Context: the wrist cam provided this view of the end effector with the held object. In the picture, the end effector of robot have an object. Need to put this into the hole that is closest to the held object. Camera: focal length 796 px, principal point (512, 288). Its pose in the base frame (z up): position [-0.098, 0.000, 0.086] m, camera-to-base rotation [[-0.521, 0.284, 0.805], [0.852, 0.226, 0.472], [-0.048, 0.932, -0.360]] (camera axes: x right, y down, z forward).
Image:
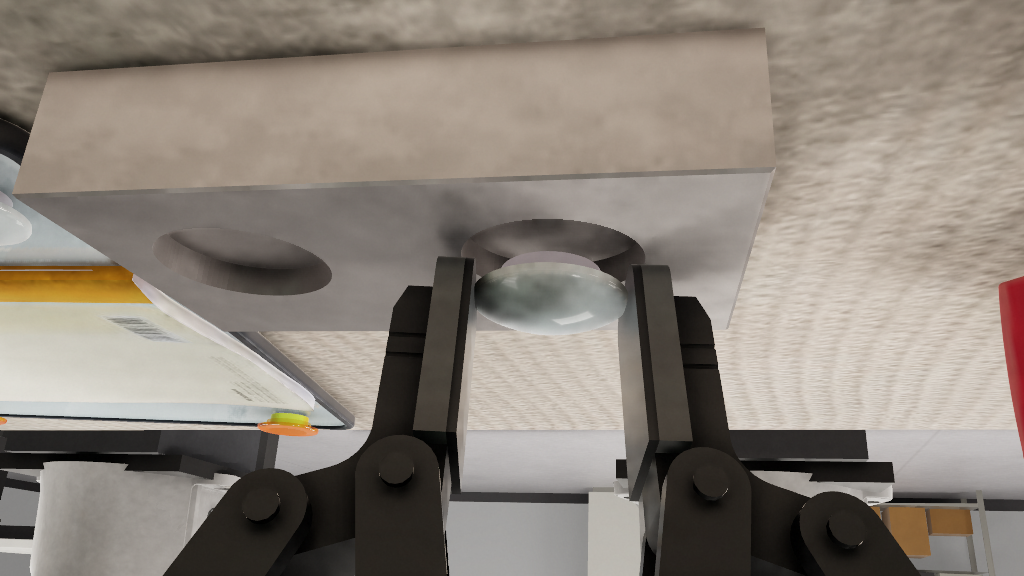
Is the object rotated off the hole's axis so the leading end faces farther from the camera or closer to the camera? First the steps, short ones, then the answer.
If it were straight, the object would be seen about 68° from end-on
It's seen about 65° from end-on
Its tail end leans 68 - 65 = 3° closer to the camera, so its leading end points farther from the camera
Final answer: farther

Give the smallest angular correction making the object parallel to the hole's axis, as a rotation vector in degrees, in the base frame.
[-2, 3, 0]

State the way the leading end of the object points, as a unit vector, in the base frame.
[0.05, 0.03, -1.00]

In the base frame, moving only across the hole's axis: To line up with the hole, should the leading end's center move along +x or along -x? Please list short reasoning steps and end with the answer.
Move right ≈ 0.3 mm, along [-0.55, 0.83, 0.00]
Move farther from the camera ≈ -0.8 mm, along [0.83, 0.55, 0.00]
x: 0.3 × -0.55 + -0.8 × 0.83 = -0.8 mm
Final answer: -x

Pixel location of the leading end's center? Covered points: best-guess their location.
(550, 273)

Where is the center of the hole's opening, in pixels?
(552, 259)

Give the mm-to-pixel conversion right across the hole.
5.2

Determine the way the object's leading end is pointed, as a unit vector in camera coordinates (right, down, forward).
[0.05, -0.91, 0.41]

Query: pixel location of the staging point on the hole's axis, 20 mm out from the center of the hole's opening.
(549, 360)

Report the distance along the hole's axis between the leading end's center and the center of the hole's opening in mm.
2.7 mm

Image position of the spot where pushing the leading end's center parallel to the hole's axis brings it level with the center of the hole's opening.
(551, 261)

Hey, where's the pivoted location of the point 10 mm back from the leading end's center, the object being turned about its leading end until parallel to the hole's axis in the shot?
(549, 323)
